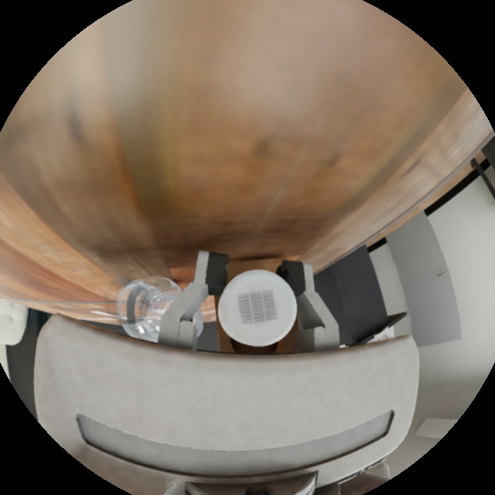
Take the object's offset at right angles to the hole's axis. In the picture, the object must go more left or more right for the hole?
More right
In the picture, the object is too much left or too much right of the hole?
Too much left
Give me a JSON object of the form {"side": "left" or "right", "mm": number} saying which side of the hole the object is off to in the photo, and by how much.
{"side": "left", "mm": 8}
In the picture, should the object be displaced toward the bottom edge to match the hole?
Yes
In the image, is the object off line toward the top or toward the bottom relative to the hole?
Toward the top
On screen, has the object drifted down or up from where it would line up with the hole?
Up
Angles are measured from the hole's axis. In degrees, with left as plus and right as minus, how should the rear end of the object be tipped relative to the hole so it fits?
+4.0°
